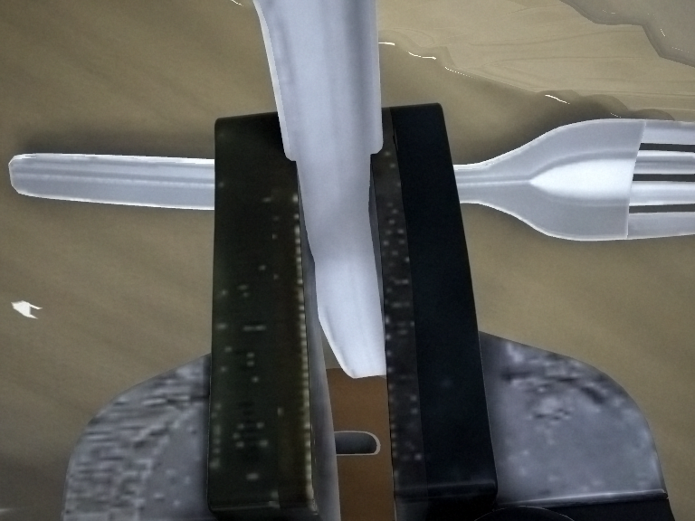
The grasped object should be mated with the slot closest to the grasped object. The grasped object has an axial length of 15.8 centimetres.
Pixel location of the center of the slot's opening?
[346, 442]
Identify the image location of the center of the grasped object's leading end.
[371, 372]
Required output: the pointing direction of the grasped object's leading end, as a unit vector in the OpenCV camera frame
[0.10, 0.43, 0.90]
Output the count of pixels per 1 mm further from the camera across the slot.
4.7
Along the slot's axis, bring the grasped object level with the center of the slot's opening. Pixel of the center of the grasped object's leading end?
[357, 431]
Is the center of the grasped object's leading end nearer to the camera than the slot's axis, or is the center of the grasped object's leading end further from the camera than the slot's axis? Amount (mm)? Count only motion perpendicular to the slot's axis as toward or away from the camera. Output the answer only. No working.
further, 3 mm
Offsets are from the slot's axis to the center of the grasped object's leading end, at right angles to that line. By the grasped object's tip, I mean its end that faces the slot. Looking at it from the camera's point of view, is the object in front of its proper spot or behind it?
behind
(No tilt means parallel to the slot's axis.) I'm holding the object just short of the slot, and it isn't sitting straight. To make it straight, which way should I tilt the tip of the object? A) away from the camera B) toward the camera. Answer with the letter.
B
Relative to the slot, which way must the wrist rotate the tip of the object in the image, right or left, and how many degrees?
Left, 8.3 degrees
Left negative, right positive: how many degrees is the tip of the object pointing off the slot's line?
8.3°
